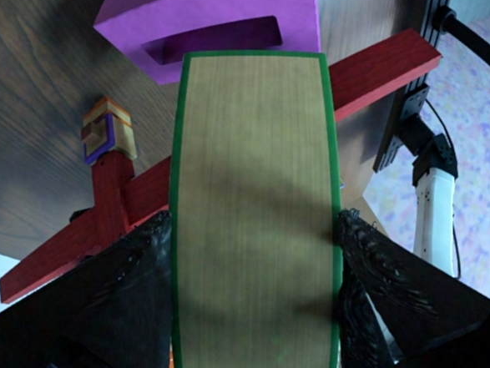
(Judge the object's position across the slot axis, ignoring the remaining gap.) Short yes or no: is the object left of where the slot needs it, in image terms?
No
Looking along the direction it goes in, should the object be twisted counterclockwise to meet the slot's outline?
Yes.
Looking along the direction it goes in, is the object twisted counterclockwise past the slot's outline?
No.
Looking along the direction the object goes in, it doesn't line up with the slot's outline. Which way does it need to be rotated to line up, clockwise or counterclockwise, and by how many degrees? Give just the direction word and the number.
counterclockwise 14
